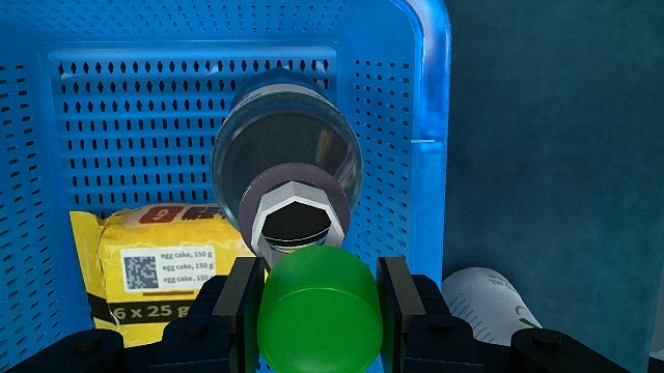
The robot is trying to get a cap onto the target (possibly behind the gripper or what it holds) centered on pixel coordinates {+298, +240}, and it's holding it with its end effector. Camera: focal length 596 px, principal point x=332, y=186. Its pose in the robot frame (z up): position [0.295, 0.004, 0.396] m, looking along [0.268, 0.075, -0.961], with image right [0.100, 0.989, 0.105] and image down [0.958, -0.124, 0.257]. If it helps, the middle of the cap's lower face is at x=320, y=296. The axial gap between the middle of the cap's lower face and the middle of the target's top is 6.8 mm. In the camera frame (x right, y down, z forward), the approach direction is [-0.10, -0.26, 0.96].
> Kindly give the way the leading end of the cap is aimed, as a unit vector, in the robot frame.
[-0.10, 0.11, -0.99]
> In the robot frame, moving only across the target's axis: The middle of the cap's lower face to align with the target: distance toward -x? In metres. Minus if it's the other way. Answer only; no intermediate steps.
0.0141
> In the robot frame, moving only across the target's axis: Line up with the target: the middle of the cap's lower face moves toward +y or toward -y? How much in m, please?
-y, 0.0040 m
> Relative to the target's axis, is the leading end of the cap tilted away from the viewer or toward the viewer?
Toward
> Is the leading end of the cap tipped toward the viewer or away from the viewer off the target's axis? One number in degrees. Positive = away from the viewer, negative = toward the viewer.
-5
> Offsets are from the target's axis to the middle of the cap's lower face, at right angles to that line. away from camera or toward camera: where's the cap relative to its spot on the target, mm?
away from camera, 14.3 mm
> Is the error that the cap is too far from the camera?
Yes
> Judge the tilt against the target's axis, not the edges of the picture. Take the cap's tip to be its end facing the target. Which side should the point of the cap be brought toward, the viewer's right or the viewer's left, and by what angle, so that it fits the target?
The viewer's left, 6°
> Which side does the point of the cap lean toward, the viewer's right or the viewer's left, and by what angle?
The viewer's right, 6°
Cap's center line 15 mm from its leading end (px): x=319, y=329
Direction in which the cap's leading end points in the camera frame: [-0.01, -0.36, 0.93]
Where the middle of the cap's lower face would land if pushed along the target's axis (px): x=318, y=285
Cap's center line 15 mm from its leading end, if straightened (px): x=325, y=323
